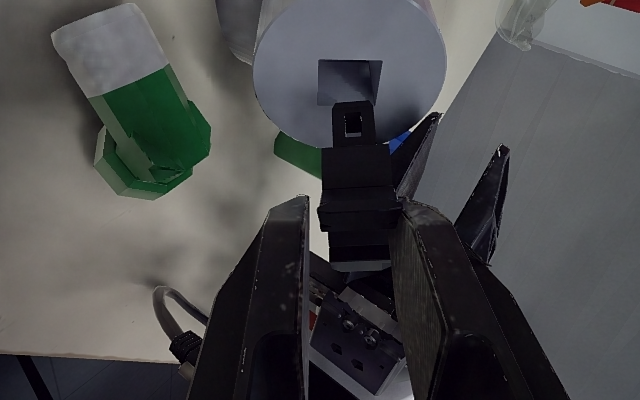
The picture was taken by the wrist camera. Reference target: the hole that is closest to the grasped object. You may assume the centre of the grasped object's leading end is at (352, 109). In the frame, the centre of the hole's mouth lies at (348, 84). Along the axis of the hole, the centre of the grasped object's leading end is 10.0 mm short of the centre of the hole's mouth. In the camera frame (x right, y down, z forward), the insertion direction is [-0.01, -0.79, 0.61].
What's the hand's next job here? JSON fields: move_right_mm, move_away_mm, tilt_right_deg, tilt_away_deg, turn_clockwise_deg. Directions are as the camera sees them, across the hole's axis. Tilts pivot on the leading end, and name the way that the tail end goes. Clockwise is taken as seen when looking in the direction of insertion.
{"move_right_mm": -0.6, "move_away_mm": -1.9, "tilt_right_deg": 1, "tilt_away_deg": -11, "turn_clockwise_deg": 7}

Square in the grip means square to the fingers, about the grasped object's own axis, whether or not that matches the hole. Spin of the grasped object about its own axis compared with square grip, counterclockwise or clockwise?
counterclockwise

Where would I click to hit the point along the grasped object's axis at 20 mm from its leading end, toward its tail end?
(355, 166)

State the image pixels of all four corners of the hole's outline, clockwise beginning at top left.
(318, 59), (383, 60), (375, 106), (317, 105)

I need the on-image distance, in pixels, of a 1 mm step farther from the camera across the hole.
2.7

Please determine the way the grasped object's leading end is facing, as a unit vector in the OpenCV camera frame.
[-0.01, -0.90, 0.44]

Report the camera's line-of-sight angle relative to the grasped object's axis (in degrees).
51

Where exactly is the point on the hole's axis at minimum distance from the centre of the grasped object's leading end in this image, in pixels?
(350, 104)

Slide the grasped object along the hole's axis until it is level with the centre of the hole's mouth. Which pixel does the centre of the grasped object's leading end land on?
(350, 88)
